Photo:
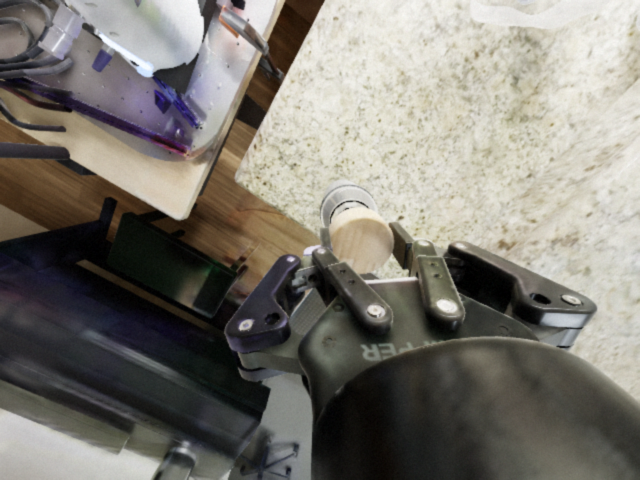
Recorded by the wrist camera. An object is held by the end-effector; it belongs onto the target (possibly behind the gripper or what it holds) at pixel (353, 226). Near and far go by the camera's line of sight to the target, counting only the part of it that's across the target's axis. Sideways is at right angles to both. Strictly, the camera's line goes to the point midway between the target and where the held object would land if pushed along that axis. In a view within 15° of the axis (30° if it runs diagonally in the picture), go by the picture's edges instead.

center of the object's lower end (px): (356, 235)
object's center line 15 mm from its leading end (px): (359, 243)
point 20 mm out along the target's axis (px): (355, 232)
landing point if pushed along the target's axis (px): (353, 227)

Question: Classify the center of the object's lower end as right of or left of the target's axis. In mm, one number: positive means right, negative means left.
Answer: 0

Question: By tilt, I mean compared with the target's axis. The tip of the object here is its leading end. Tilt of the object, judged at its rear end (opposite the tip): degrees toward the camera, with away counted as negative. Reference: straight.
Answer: -8°

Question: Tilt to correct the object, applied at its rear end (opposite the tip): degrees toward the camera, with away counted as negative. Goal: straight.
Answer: 8°

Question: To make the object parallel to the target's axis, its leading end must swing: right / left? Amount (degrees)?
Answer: right, 1 deg
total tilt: 9 deg
